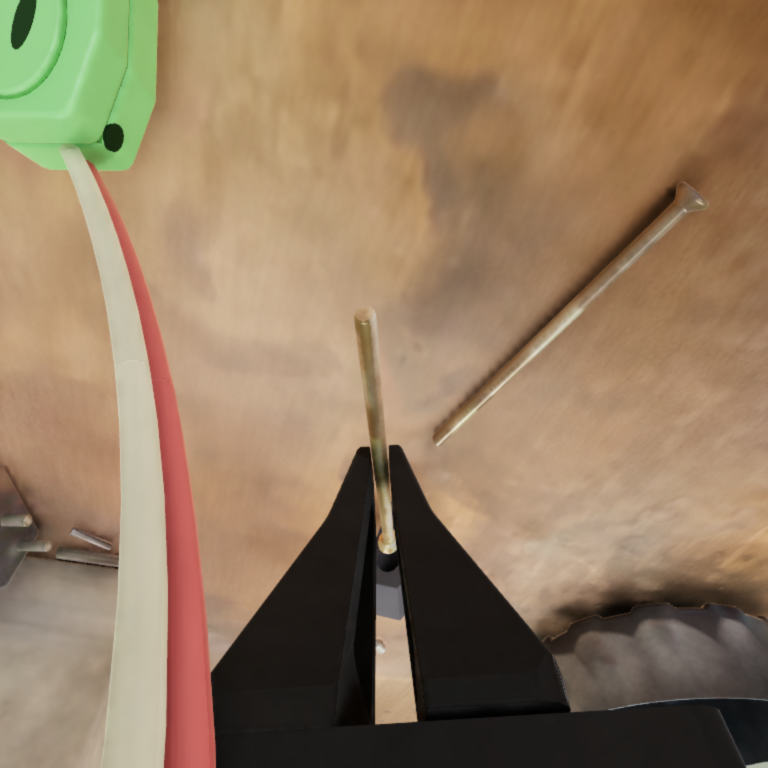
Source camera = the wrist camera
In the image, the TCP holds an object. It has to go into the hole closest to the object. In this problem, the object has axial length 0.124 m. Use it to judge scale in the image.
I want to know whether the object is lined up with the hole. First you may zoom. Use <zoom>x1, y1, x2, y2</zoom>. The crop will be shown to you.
<zoom>300, 450, 460, 610</zoom>
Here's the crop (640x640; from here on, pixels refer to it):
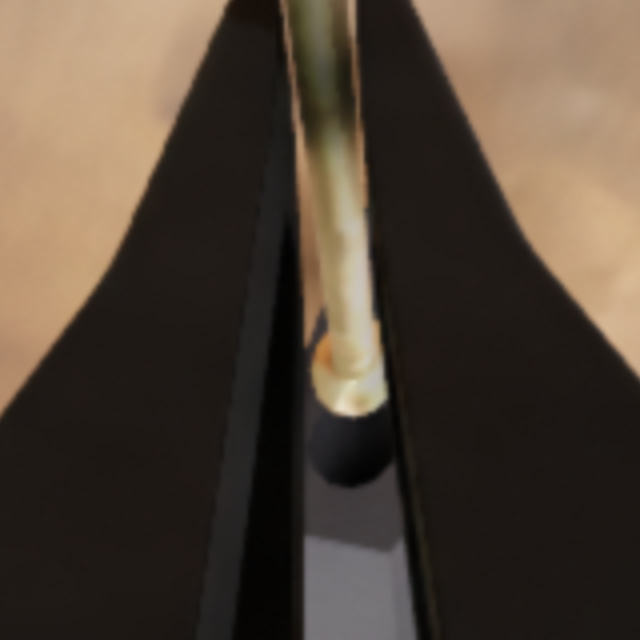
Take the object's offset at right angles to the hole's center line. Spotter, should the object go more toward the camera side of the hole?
No
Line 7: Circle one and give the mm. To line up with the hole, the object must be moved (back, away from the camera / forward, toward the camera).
Back, away from the camera, 4 mm
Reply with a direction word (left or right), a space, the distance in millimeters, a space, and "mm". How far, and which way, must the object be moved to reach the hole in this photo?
left 1 mm
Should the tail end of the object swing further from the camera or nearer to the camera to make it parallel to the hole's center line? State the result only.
further
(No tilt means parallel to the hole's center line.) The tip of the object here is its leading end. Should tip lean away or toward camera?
toward
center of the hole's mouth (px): (353, 441)
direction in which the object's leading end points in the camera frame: [0.04, 0.58, 0.81]
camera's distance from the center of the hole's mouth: 21.6 cm
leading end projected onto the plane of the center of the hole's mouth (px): (365, 473)
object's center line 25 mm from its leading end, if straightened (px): (340, 212)
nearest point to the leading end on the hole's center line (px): (342, 338)
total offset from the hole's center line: 0.4 cm
